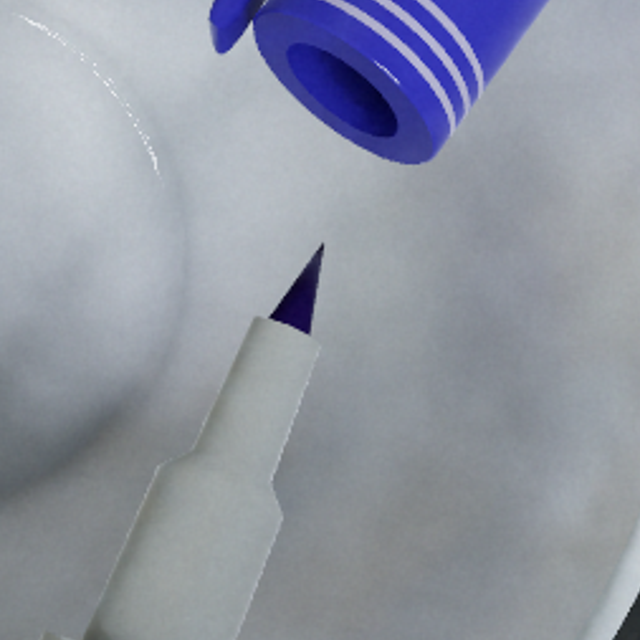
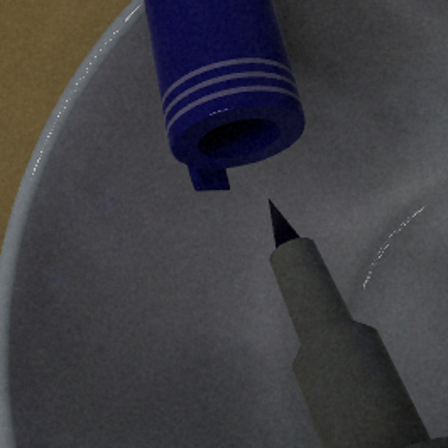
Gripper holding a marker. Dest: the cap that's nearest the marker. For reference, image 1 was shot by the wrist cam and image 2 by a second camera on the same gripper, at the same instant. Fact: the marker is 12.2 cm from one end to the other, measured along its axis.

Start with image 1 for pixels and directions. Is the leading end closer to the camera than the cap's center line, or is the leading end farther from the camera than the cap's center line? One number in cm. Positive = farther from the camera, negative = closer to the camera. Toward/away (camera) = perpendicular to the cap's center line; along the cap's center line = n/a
-0.3
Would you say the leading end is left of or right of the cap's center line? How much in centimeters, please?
0.6 cm right
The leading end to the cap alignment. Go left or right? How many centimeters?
0.6 cm left
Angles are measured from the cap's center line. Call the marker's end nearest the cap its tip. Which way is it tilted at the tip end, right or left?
left
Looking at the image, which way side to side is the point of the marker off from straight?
Left
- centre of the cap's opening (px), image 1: x=342, y=91
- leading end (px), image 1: x=325, y=238
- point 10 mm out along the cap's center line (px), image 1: x=267, y=186
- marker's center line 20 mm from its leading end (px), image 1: x=225, y=479
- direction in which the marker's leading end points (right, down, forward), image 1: [0.37, -0.91, 0.20]
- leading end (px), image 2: x=268, y=197
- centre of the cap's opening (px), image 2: x=239, y=139
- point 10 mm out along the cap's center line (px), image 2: x=255, y=209
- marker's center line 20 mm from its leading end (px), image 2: x=332, y=343
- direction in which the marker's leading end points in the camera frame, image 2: [-0.36, -0.76, 0.53]
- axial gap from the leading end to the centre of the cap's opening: 1.1 cm
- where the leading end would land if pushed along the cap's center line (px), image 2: x=248, y=114
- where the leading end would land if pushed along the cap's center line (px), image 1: x=409, y=128
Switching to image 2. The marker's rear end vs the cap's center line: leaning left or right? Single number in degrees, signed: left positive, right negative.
-8.7
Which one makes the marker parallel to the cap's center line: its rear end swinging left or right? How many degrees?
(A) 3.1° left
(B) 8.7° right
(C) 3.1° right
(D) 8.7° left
D
